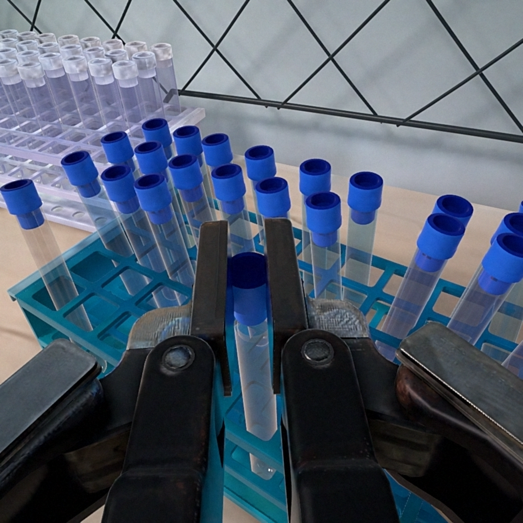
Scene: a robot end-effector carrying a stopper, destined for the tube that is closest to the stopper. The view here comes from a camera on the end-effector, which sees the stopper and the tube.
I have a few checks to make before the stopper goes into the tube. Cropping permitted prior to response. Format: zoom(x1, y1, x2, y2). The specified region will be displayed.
zoom(160, 220, 320, 380)
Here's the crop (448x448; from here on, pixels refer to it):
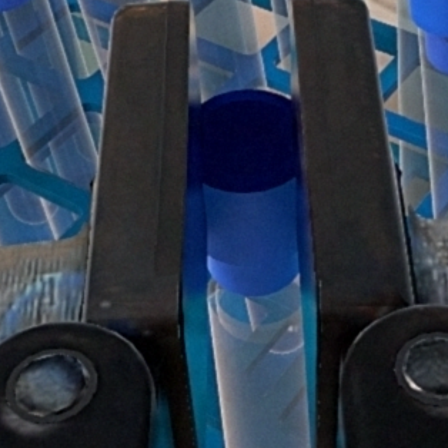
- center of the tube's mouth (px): (261, 289)
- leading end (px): (255, 262)
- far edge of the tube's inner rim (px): (258, 255)
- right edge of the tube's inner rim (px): (307, 285)
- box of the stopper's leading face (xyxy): [207, 223, 304, 302]
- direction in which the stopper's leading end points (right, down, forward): [0.03, 0.69, 0.73]
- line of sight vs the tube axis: 42°
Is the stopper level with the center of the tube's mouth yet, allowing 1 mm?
no
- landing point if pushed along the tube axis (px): (259, 308)
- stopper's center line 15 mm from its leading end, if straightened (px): (246, 154)
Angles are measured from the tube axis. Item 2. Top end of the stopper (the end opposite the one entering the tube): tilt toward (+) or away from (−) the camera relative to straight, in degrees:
6°
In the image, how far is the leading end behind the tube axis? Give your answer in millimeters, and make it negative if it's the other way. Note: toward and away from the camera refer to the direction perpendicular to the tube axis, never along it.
-2.7
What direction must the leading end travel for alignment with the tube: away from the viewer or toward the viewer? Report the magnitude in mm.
away, 2.7 mm
